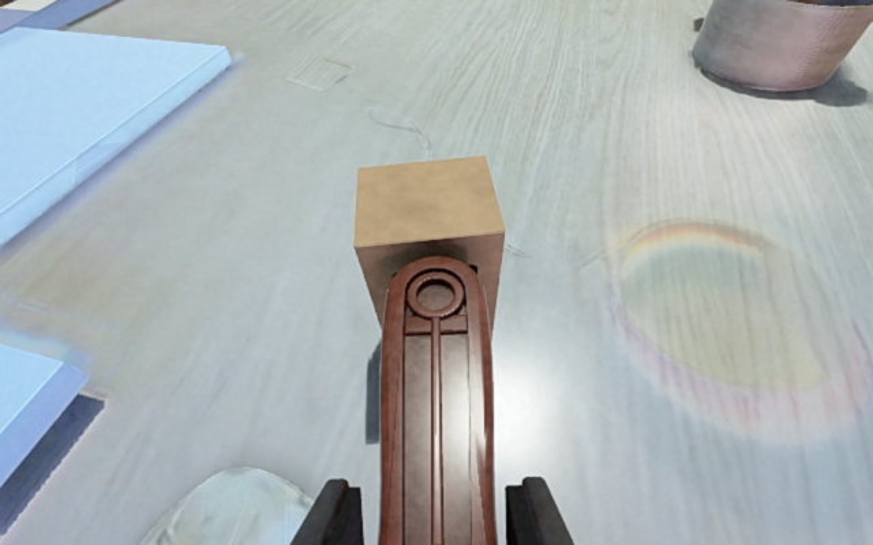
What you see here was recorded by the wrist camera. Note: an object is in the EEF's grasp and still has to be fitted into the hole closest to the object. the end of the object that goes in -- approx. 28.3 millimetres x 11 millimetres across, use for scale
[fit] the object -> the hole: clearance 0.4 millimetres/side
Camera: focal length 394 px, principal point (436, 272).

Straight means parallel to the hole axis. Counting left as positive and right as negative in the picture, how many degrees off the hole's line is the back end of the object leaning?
5°
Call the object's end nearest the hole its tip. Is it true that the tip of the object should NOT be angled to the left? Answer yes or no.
no
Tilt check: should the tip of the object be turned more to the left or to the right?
left
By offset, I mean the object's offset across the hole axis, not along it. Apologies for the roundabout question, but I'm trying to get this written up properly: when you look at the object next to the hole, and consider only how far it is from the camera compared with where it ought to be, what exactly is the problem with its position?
It's too close to the camera
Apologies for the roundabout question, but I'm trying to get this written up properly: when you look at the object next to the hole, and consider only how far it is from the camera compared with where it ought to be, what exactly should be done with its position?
Move it farther from the camera
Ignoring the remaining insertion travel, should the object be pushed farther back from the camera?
Yes.
